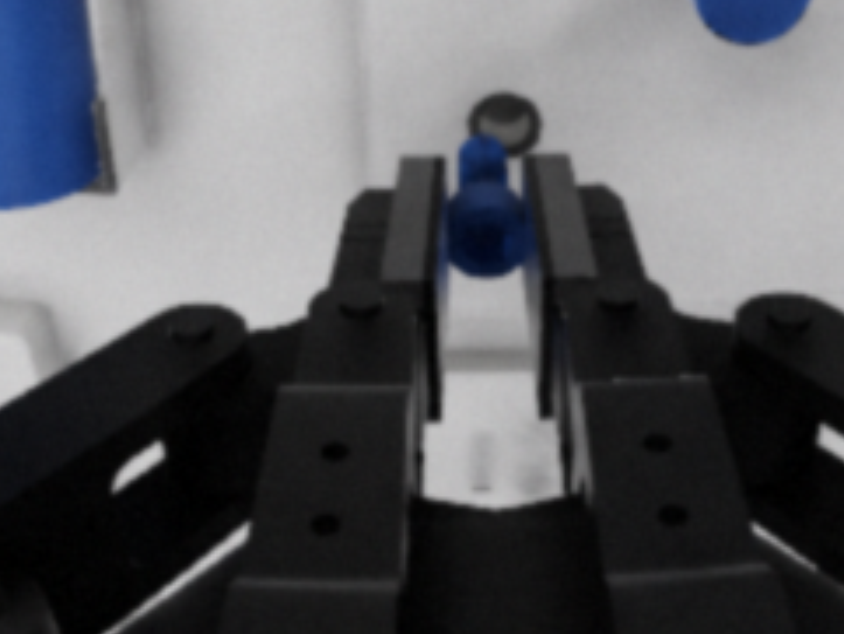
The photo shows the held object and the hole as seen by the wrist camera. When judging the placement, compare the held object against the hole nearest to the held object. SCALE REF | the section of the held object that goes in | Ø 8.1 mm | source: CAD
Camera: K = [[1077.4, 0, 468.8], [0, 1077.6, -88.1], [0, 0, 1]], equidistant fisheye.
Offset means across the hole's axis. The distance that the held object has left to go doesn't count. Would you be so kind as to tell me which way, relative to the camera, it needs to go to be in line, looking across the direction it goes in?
Toward the camera

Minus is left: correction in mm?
4.0 mm

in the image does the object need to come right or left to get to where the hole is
right

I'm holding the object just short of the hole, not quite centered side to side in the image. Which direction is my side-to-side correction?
Rightward.
